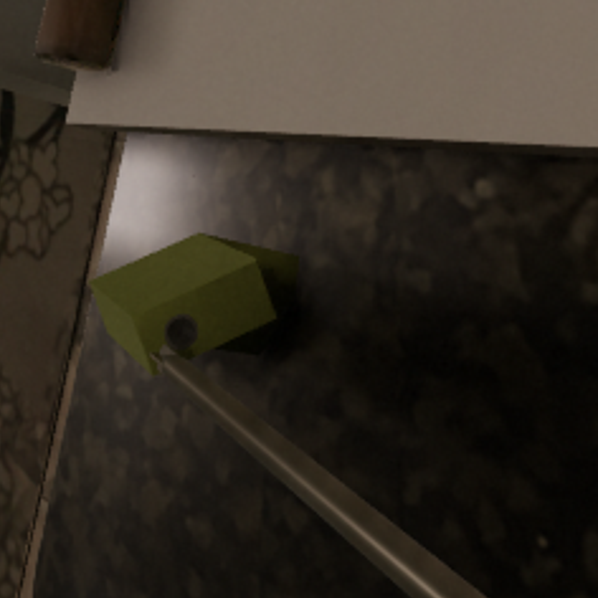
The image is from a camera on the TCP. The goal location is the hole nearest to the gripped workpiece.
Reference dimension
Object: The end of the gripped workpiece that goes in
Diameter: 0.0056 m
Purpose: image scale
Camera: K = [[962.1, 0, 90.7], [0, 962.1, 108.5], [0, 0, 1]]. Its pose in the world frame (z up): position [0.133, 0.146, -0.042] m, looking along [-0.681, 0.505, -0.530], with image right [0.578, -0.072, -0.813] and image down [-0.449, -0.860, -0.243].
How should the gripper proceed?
Shift the gripped workpiece 7.8 mm to the right and 2.6 mm toward the top of the picture. Then slide it straight in.
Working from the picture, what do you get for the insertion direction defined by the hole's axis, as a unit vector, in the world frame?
[-0.79, 0.54, -0.29]
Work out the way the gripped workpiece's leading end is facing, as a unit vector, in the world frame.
[-0.79, 0.53, -0.29]
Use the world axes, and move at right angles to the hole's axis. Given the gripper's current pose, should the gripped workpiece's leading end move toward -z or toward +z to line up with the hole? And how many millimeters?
-z, 6.5 mm
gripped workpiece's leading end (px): (159, 355)
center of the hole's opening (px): (181, 332)
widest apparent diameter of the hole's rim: 29 px
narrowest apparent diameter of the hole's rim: 27 px
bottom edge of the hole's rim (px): (181, 346)
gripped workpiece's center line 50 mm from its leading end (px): (257, 437)
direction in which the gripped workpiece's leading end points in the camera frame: [-0.26, -0.03, 0.96]
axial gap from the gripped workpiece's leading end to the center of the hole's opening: 7.5 mm
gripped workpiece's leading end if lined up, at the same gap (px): (193, 340)
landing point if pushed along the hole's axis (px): (149, 345)
